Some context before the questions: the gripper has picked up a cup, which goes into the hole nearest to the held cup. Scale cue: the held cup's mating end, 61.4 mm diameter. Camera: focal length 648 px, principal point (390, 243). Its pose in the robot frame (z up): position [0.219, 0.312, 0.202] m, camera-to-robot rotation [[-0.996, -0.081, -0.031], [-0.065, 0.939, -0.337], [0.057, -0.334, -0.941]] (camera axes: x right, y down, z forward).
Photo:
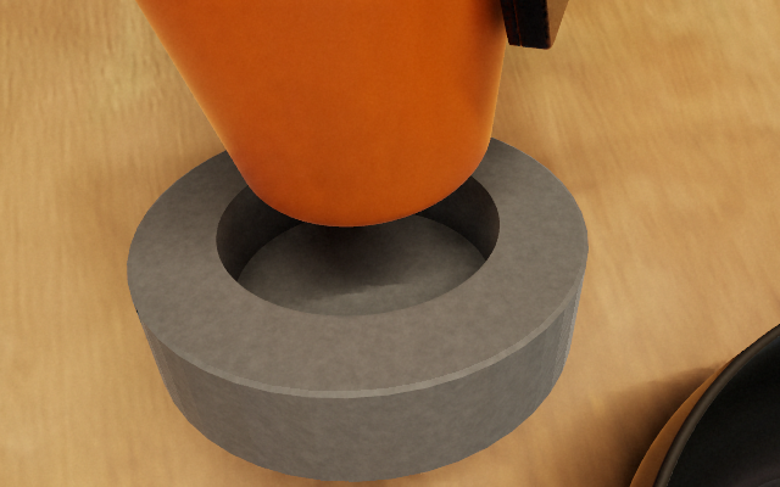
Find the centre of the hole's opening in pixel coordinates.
(358, 217)
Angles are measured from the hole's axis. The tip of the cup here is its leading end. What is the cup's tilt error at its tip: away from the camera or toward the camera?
The tip is off by 10.2° away from the camera.
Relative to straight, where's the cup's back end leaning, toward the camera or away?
It's leaning toward the camera.
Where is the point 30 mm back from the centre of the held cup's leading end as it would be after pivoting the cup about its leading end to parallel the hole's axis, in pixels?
(357, 12)
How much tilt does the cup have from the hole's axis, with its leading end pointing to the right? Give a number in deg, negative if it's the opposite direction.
5.8
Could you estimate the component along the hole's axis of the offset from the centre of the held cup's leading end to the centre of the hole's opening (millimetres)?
15.4 mm
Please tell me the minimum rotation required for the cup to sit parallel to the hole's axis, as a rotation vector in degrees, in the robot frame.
[11, -3, -4]
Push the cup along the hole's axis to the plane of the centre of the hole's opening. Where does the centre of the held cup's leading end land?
(369, 200)
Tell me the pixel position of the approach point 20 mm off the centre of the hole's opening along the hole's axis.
(352, 142)
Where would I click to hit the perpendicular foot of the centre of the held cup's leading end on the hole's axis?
(353, 160)
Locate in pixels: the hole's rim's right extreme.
(496, 207)
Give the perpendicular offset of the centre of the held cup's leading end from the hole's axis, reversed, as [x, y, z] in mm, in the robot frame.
[2.4, 6.3, 3.7]
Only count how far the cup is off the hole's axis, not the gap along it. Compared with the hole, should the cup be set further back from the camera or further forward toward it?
Further forward
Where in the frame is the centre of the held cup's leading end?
(366, 144)
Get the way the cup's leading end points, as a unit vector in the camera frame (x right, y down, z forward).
[0.12, 0.66, 0.74]
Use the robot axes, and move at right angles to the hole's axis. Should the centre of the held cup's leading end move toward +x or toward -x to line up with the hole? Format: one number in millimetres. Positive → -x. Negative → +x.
-2.4
